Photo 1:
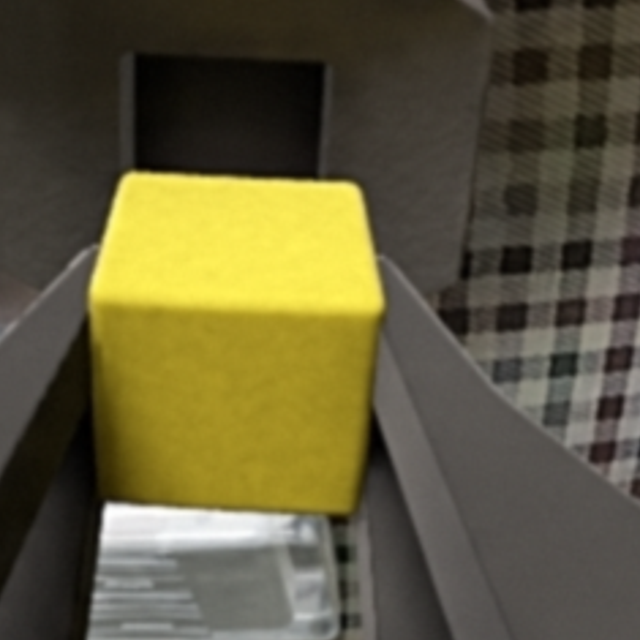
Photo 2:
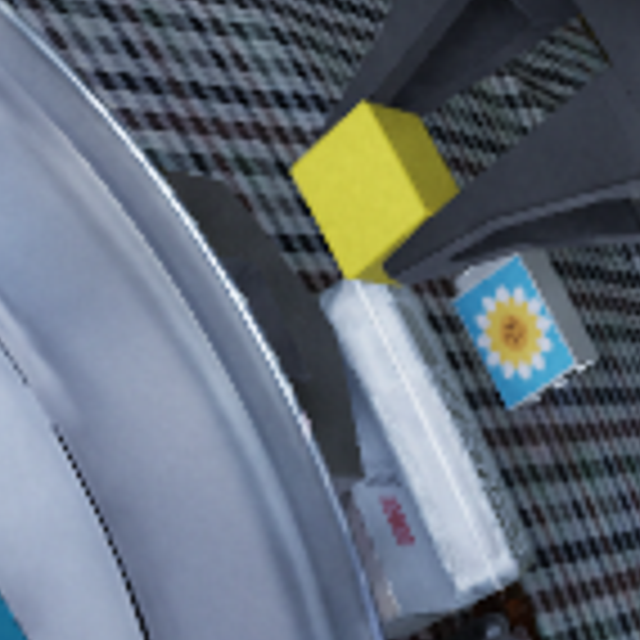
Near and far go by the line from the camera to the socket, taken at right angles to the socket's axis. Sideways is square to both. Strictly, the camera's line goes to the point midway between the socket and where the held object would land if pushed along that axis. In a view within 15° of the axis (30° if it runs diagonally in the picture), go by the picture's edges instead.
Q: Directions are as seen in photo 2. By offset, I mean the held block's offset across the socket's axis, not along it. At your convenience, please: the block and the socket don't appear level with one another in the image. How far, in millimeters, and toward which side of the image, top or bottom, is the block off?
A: Toward the top, 3 mm
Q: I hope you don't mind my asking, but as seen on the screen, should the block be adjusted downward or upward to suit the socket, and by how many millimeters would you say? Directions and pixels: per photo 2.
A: Downward, 3 mm
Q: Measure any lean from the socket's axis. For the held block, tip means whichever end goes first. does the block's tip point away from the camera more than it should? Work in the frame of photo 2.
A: yes
